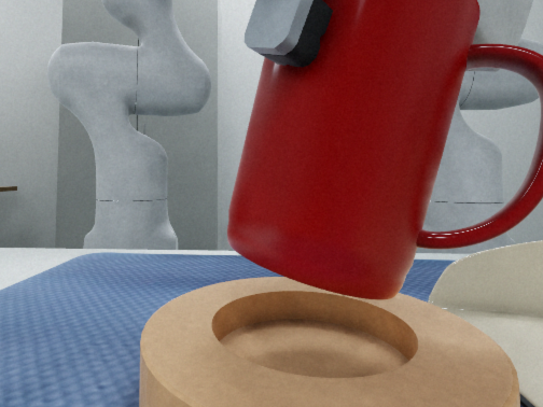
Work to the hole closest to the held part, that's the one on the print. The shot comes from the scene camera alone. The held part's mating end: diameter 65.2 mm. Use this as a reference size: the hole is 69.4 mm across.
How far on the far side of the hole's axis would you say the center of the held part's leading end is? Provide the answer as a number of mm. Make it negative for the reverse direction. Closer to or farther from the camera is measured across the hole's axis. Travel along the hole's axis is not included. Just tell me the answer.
+1
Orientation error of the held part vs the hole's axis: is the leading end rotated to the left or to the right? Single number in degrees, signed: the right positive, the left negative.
-15
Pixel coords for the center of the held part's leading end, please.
(307, 262)
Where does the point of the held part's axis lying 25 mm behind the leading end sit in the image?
(323, 196)
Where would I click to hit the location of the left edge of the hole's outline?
(214, 314)
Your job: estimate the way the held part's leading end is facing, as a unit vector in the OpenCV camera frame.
[-0.25, 0.97, -0.04]
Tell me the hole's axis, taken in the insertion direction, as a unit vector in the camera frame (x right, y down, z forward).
[0.00, 1.00, -0.07]
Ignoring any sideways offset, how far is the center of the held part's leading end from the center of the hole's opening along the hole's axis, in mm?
21 mm
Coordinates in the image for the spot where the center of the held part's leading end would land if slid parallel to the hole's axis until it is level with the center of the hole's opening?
(308, 321)
